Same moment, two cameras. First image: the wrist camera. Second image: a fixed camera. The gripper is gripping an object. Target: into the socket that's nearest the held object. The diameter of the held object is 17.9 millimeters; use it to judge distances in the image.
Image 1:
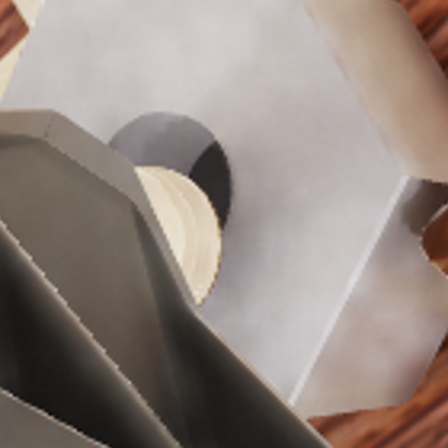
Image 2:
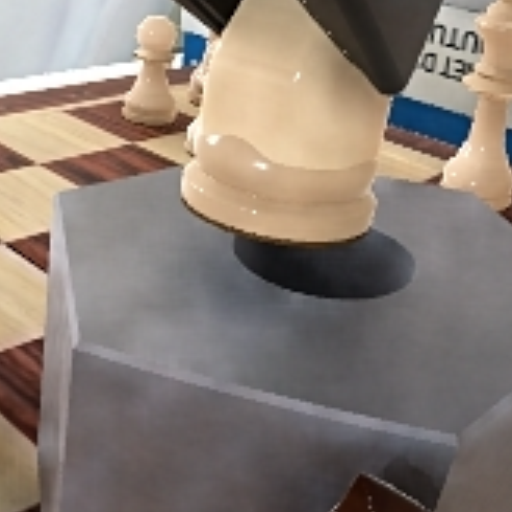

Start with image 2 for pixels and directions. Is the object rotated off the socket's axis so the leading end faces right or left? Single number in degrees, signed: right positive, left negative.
-2.0
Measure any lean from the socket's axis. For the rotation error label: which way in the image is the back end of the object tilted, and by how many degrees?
Right, 2.0°
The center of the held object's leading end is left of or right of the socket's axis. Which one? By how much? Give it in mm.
5 mm left
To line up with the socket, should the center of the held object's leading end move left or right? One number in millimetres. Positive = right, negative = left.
+5
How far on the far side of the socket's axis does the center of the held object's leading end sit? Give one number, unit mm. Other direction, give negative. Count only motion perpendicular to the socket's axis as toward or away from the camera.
-5
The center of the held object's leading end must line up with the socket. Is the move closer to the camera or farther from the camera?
farther
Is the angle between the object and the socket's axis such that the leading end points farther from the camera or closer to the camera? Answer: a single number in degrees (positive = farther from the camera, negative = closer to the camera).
-4.6
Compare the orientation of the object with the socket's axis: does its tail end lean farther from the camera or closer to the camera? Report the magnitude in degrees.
4.6 degrees farther
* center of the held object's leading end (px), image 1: (154, 249)
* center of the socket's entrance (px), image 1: (160, 192)
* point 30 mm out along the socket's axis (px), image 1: (7, 174)
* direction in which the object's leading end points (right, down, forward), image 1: [0.57, 0.06, 0.82]
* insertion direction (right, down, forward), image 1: [0.51, 0.00, 0.86]
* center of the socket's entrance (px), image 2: (325, 253)
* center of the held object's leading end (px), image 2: (275, 209)
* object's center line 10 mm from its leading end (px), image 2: (295, 103)
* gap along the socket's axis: 6 mm
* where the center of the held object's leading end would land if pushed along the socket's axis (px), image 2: (266, 266)
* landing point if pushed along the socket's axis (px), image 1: (180, 251)
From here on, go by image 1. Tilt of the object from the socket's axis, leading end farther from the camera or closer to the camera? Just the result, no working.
closer
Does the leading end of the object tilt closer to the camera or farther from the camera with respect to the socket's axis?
closer
